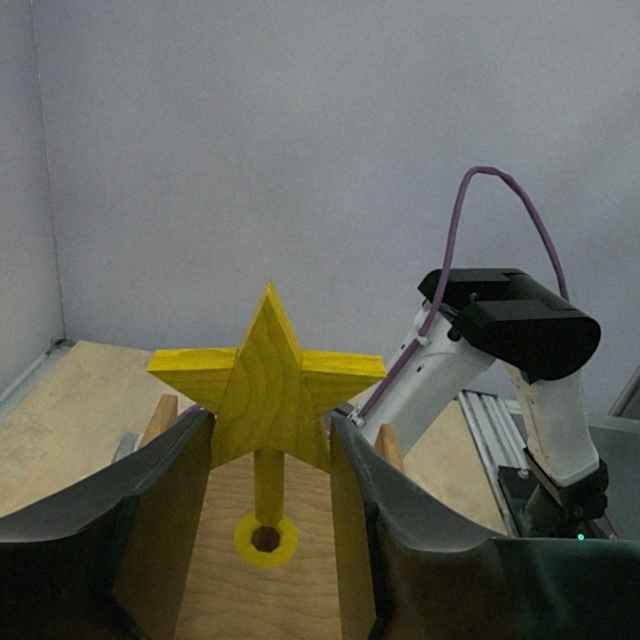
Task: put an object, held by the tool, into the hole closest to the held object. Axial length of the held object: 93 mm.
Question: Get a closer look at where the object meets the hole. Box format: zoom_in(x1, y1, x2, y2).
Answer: zoom_in(190, 420, 340, 570)
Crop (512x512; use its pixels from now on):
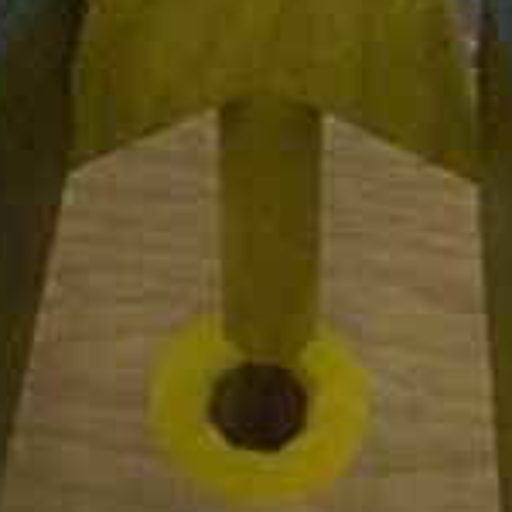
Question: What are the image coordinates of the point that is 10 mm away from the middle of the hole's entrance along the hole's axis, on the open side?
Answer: (271, 340)
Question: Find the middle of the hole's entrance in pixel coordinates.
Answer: (260, 399)
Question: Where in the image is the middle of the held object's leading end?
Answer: (271, 334)
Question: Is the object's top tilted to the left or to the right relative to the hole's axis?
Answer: left
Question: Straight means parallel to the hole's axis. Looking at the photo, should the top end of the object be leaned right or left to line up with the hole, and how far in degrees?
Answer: Right, 7°
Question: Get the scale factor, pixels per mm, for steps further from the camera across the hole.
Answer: 8.2
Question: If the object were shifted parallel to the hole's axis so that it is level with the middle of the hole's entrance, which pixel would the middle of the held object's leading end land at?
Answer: (259, 400)
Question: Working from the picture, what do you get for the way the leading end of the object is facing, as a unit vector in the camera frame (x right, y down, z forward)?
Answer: [-0.05, 0.88, 0.48]
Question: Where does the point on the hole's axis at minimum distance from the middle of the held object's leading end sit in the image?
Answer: (272, 333)
